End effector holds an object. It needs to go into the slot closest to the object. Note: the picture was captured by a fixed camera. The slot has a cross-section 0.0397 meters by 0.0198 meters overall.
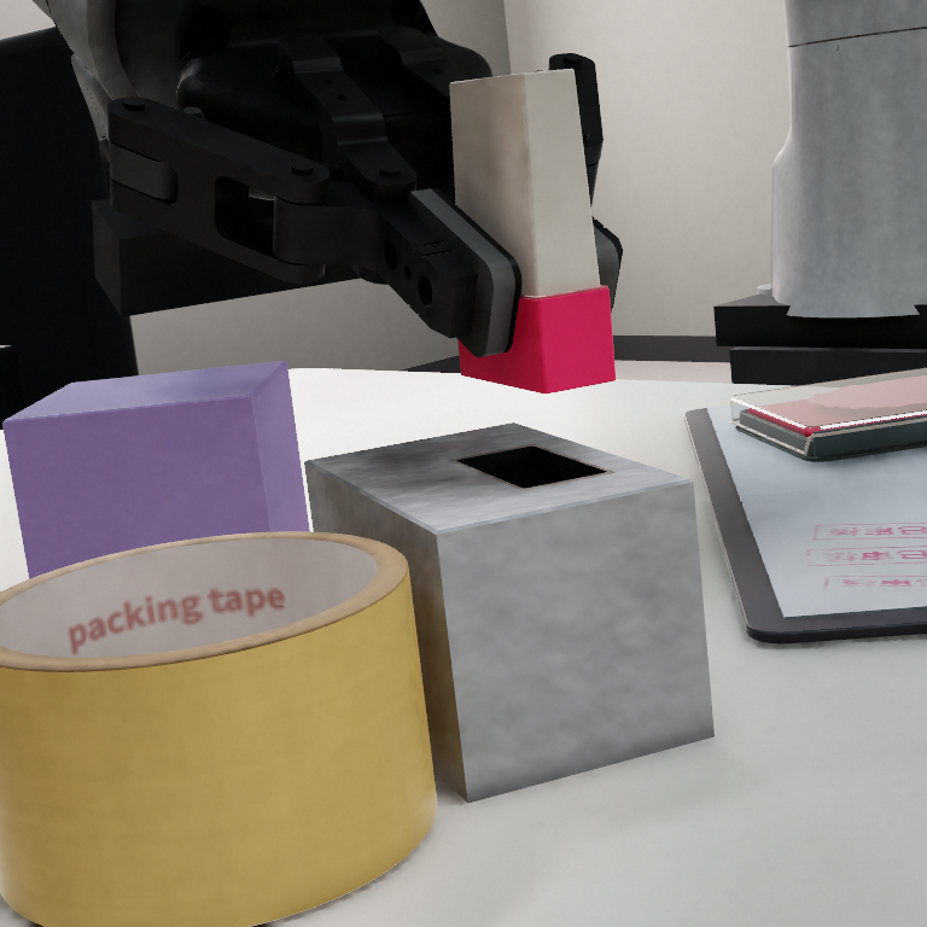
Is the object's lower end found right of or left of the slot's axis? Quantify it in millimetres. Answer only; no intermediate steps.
Right, 3.5 mm
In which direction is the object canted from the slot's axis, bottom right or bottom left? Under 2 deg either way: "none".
none
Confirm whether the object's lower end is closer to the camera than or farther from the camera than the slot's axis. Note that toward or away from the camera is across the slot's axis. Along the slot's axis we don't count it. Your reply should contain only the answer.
Closer
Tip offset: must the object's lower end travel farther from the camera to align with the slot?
Yes
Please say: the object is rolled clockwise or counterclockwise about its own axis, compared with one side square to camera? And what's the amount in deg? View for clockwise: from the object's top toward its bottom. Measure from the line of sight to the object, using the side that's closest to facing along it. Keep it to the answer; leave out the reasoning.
Counterclockwise, 29.4 deg
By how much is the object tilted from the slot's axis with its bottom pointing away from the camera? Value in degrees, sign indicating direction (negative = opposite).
0.8
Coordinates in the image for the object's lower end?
(535, 378)
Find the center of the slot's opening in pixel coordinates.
(528, 465)
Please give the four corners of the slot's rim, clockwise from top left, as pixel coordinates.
(455, 460), (532, 445), (608, 471), (523, 488)
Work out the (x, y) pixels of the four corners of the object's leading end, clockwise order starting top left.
(459, 375), (527, 363), (617, 380), (545, 394)
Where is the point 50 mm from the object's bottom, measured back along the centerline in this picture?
(515, 140)
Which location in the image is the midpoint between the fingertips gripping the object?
(534, 290)
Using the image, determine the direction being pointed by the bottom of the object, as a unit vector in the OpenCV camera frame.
[0.10, 0.97, 0.22]
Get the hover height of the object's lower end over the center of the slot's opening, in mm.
21.0 mm
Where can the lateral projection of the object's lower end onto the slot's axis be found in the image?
(518, 372)
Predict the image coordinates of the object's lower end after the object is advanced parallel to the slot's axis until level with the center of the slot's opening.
(545, 473)
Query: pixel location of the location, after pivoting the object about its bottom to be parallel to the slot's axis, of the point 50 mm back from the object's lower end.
(511, 140)
